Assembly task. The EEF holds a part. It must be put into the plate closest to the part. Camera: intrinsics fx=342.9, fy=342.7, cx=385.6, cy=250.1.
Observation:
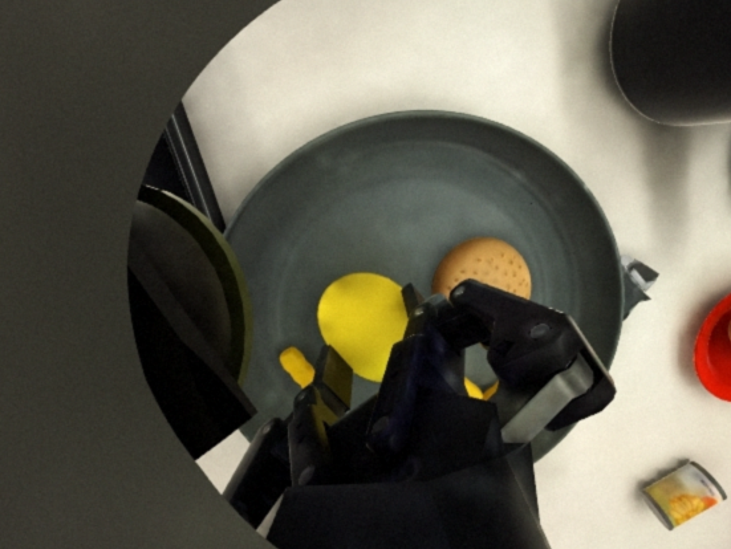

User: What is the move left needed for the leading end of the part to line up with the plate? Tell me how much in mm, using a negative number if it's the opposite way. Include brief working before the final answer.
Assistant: Leading end at (375, 328), plate at (423, 335)
Gap along the axis ≈ 7.9 mm
Pushed straight in, it lands at (374, 321)
Its miss has a component of 43.5 px left
Scale that way ≈ 1.71 px/mm
Offset = 43.5 / 1.71 = 25.4 mm
Answer: -25.4
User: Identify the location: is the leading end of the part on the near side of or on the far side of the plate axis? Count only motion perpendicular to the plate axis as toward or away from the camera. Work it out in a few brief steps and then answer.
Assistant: Leading end at (375, 328), plate at (423, 335)
Gap along the axis ≈ 7.9 mm
Pushed straight in, it lands at (374, 321)
Its miss has a component of 26.6 px to the near side
Scale that way ≈ 1.57 px/mm
Offset = 26.6 / 1.57 = 16.9 mm
Answer: near side
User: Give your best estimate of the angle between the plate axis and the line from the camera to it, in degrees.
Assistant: 29 degrees
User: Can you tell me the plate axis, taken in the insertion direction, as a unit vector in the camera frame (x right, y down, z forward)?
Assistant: [-0.09, -0.22, 0.97]
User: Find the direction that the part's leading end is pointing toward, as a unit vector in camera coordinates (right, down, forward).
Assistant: [-0.06, -0.21, 0.97]
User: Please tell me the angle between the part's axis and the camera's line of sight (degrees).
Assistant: 25 degrees
